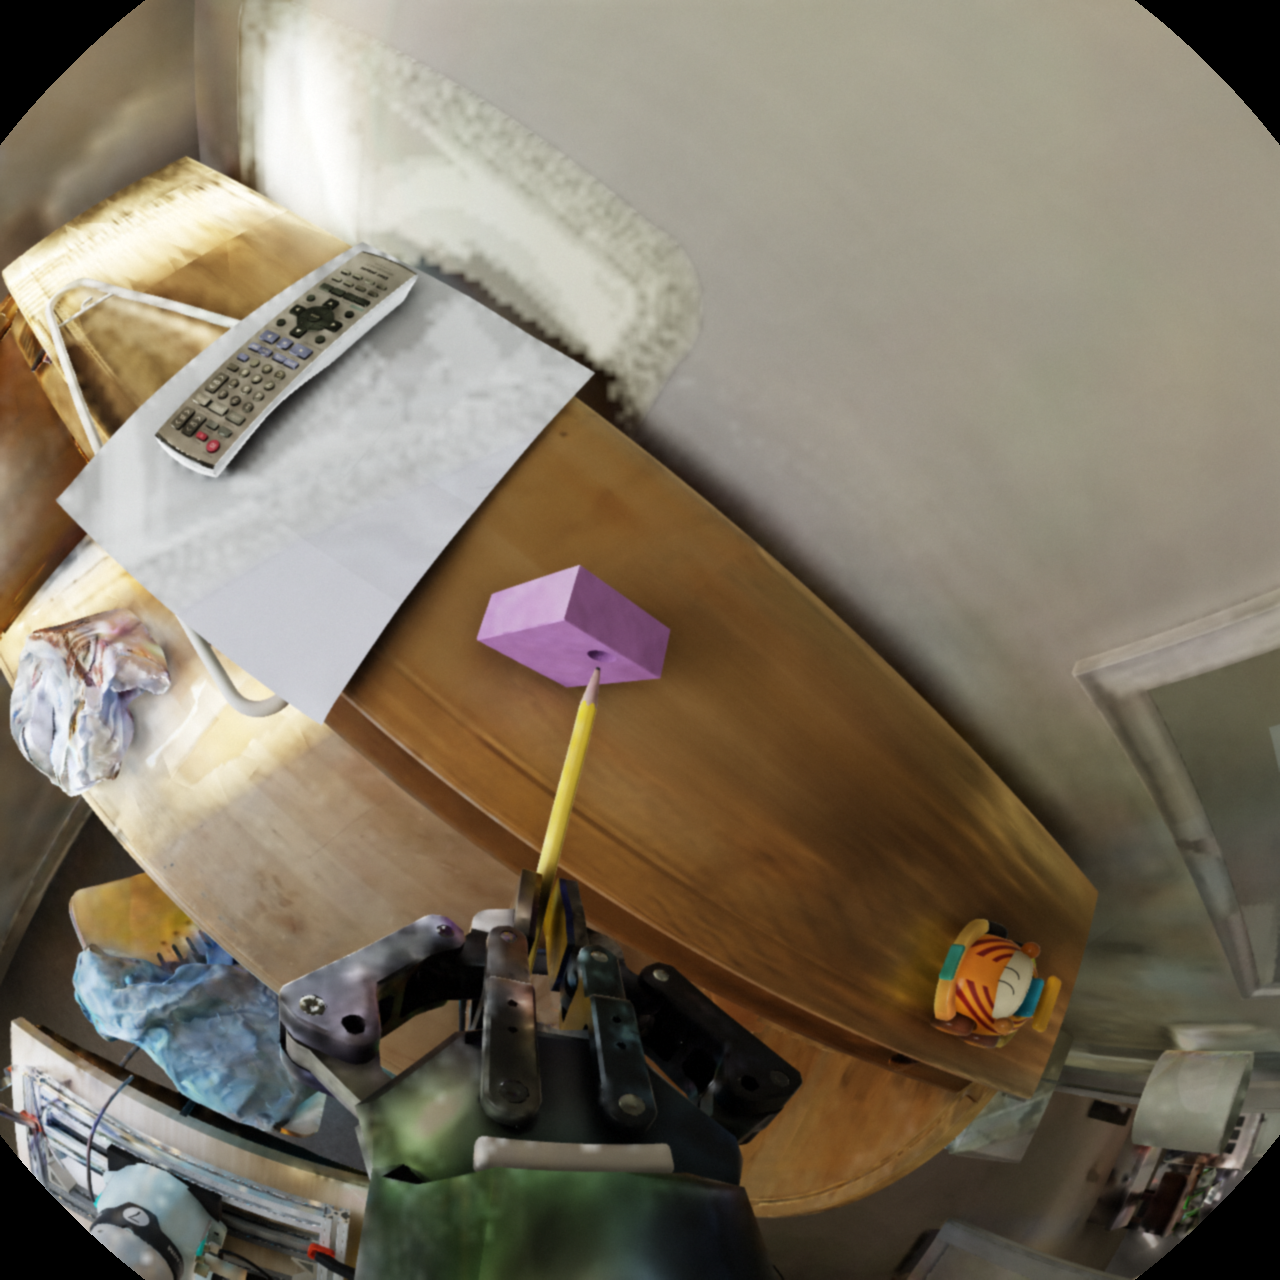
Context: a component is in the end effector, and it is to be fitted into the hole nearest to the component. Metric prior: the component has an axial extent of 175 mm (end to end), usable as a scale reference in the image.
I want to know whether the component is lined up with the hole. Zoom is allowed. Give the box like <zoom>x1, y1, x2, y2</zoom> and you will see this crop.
<zoom>550, 640, 660, 750</zoom>
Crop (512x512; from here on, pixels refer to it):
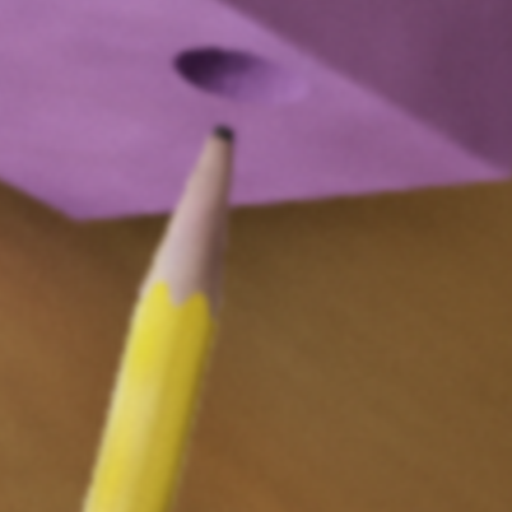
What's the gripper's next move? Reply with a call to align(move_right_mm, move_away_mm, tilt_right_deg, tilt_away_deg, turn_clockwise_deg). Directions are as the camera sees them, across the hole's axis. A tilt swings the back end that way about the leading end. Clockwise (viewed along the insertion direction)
align(0.3, 2.4, 1, -1, 0)
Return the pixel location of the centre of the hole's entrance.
(240, 77)
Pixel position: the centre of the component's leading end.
(225, 126)
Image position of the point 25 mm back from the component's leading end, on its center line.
(151, 400)
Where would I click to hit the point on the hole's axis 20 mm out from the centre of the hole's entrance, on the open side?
(188, 290)
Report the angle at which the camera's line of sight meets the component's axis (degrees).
71.5 degrees
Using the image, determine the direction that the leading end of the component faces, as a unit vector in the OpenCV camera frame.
[0.22, -0.90, 0.38]
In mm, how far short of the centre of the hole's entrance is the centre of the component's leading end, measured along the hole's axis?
5.6 mm
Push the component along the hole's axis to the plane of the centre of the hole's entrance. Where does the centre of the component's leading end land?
(240, 67)
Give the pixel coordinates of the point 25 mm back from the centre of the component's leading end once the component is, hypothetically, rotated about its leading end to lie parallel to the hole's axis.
(157, 401)
